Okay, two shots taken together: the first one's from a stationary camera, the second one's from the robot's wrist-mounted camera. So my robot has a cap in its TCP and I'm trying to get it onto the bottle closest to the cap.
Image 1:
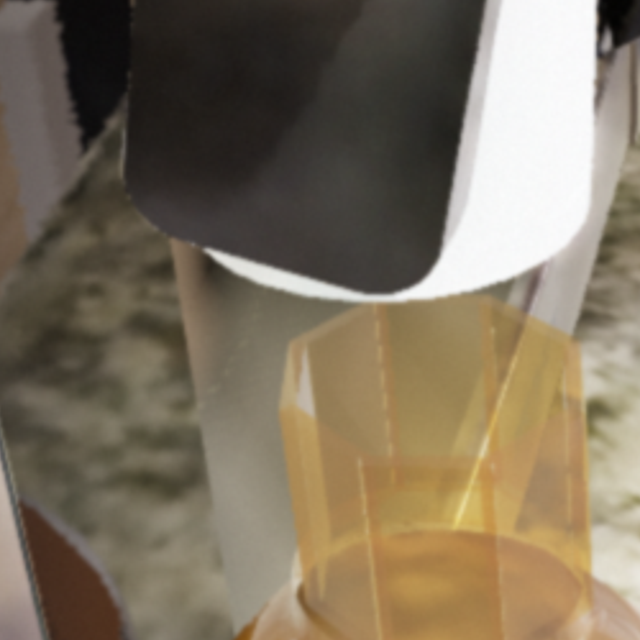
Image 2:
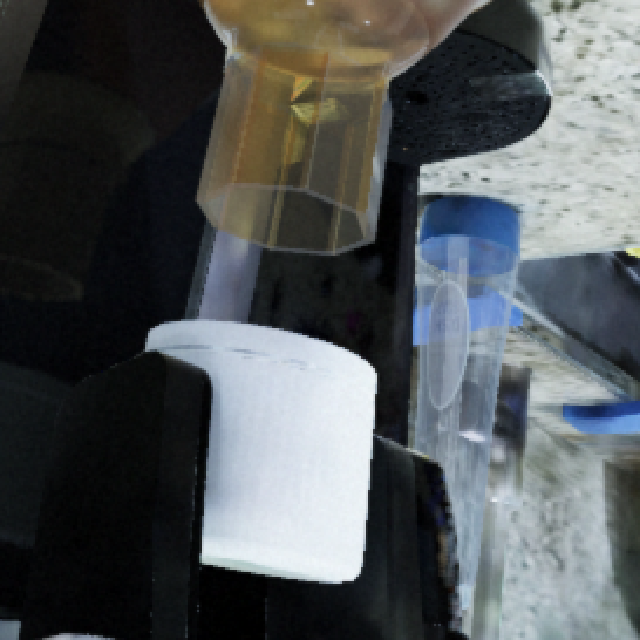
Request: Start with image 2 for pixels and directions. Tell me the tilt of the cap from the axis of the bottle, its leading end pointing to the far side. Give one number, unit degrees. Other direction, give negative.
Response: 1
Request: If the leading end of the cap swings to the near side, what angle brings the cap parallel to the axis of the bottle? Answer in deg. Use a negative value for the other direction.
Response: 1
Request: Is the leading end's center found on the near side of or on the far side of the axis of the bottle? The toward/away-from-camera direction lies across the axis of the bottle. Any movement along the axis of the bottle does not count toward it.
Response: Far side
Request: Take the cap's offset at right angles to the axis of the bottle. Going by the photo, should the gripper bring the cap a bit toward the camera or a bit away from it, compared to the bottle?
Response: A bit toward the camera, 2.7 mm.
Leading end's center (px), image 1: (380, 197)
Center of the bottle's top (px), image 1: (427, 375)
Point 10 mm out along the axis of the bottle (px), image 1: (418, 276)
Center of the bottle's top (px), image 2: (285, 221)
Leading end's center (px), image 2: (261, 356)
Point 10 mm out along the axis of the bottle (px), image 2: (273, 289)
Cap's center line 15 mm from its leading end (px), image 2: (239, 473)
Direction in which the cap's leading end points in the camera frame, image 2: [0.16, -0.86, 0.49]
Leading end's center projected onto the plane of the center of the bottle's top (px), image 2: (284, 228)
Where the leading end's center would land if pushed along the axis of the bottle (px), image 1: (398, 384)
